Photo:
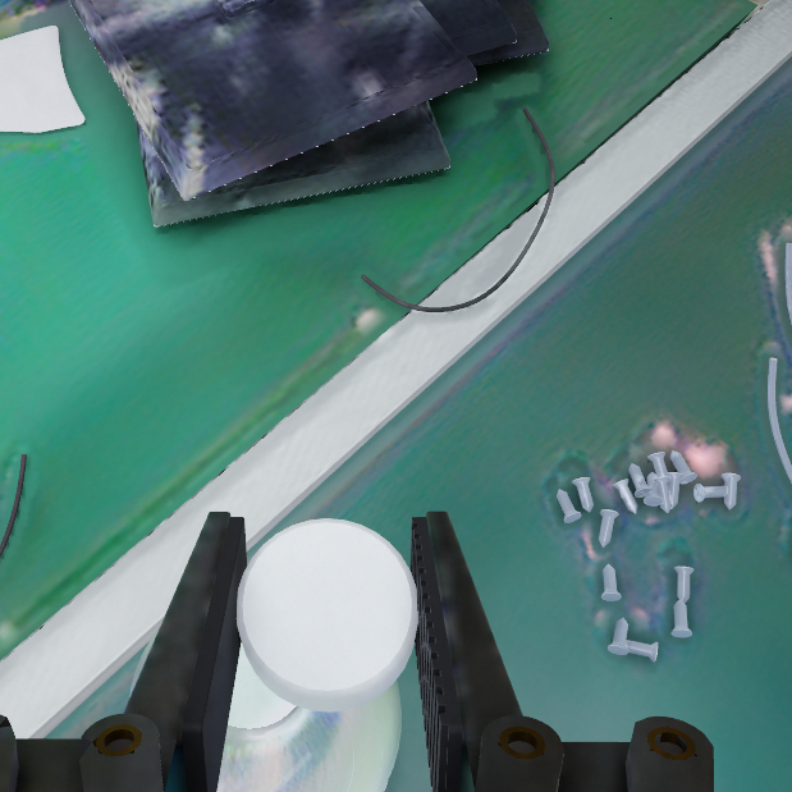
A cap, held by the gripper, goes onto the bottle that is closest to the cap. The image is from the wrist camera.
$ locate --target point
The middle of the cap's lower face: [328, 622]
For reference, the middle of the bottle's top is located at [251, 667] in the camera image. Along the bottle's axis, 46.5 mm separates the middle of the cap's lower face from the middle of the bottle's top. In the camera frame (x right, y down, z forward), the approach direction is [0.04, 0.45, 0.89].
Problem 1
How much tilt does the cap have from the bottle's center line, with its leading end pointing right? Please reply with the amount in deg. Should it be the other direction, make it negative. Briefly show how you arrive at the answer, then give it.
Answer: Leading end at [328, 622]
10 mm back along its center line: [327, 611]
If it were straight, that would be at [326, 609]
The difference has a component of 1.0 px right
At about 5.1 px/mm, that's 1.0 / 5.1 = 0.2 mm
Its rear end leans asin(0.2 / 10) = 1° that way, so its leading end points left
Final answer: -1

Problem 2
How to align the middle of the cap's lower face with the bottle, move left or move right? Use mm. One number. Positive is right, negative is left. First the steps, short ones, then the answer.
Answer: Leading end at [328, 622], bottle at [251, 667]
Gap along the axis ≈ 46.5 mm
Pushed straight on, it lands at [334, 670]
Its miss has a component of 83.2 px right
Scale that way ≈ 3.96 px/mm
Offset = 83.2 / 3.96 = 21.0 mm
Final answer: -21.0

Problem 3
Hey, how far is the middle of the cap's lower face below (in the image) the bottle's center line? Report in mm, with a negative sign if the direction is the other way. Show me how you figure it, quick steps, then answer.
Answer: Leading end at [328, 622], bottle at [251, 667]
Gap along the axis ≈ 46.5 mm
Pushed straight on, it lands at [334, 670]
Its miss has a component of 3.8 px down in the image
Scale that way ≈ 4.02 px/mm
Offset = 3.8 / 4.02 = 0.9 mm
Final answer: 0.9
